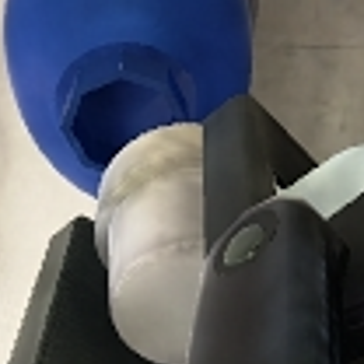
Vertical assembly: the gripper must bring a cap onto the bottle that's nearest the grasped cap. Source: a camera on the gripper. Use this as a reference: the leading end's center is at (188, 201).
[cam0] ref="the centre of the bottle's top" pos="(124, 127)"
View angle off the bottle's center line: 29°
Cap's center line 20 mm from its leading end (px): (192, 293)
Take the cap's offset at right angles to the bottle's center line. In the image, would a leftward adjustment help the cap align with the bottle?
Yes
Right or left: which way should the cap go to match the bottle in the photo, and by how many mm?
Left, 9.4 mm
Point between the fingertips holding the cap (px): (195, 219)
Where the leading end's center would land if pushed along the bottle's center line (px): (185, 133)
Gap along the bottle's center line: 19.1 mm
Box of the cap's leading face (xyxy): [98, 122, 278, 272]
